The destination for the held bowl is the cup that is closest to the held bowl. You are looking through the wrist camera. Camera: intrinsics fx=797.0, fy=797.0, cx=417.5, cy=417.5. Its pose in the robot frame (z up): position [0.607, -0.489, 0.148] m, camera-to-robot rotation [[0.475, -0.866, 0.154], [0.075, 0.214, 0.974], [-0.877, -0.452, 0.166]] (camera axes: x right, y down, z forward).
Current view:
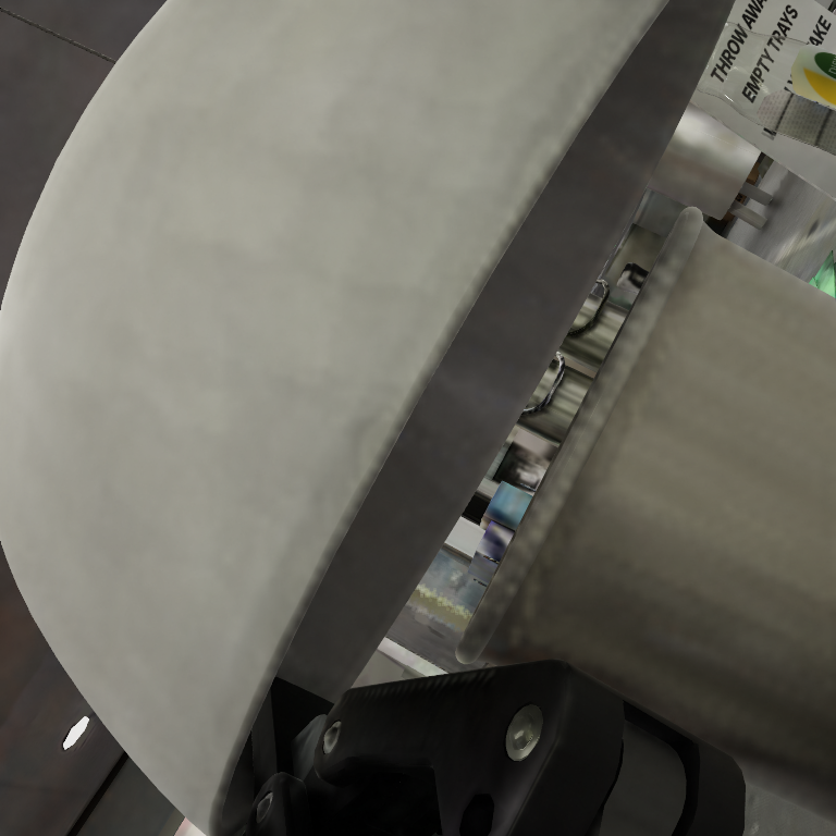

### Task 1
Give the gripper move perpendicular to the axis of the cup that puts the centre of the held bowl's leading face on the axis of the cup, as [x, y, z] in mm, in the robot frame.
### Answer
[0.6, 0.6, 0.0]
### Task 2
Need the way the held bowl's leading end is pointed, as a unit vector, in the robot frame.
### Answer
[-0.05, 0.02, -1.00]
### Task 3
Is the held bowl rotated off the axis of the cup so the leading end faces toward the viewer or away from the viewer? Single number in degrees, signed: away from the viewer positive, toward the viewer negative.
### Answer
0.4
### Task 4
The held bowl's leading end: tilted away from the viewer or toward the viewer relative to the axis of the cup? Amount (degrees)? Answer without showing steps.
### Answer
away, 0.4°
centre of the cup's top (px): (566, 434)
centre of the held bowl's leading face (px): (501, 404)
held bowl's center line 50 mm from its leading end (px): (284, 280)
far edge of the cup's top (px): (565, 434)
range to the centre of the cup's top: 15.2 cm
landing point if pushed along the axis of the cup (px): (565, 436)
